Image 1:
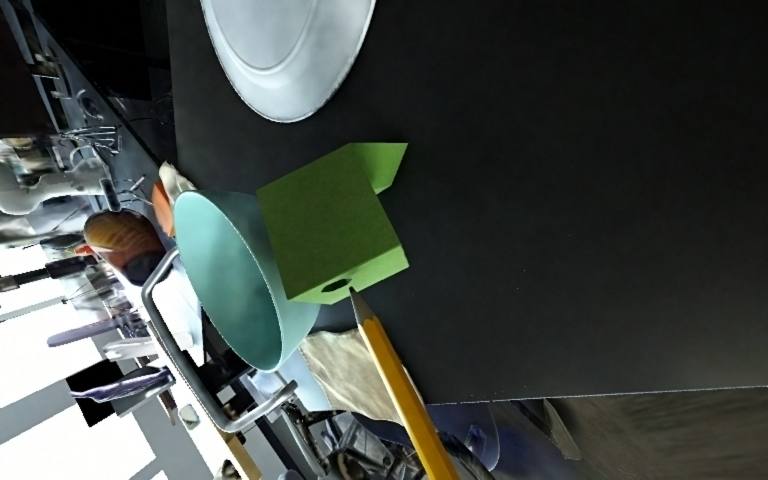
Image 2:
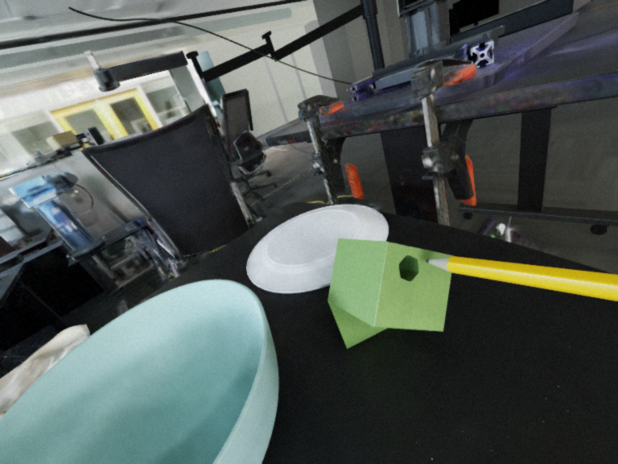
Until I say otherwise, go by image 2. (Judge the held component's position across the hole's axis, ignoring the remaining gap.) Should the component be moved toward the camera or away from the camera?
toward the camera
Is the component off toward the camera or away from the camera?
away from the camera
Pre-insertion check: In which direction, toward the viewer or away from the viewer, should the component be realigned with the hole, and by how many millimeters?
Toward the viewer, 6 mm
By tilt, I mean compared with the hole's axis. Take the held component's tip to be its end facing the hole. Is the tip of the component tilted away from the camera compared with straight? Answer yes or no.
no
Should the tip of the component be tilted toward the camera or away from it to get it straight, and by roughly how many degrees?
Away from the camera, 5°
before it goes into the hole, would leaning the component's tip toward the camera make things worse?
yes
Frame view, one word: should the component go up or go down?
down
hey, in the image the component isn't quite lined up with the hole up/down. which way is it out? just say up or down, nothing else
up
